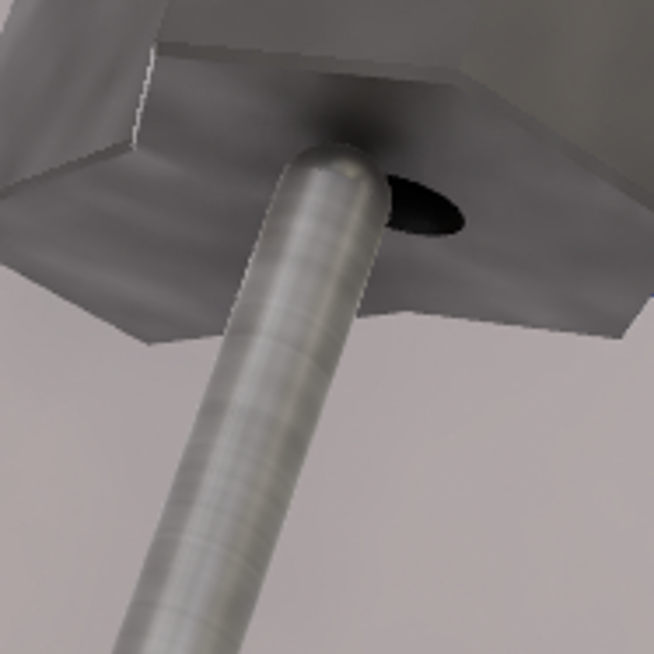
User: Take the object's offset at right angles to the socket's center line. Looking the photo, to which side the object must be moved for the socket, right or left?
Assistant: Right
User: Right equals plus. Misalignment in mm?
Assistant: -2.7 mm
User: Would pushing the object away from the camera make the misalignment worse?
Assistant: No
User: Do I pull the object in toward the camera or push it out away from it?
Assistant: Push it out away from the camera, 4.4 mm.
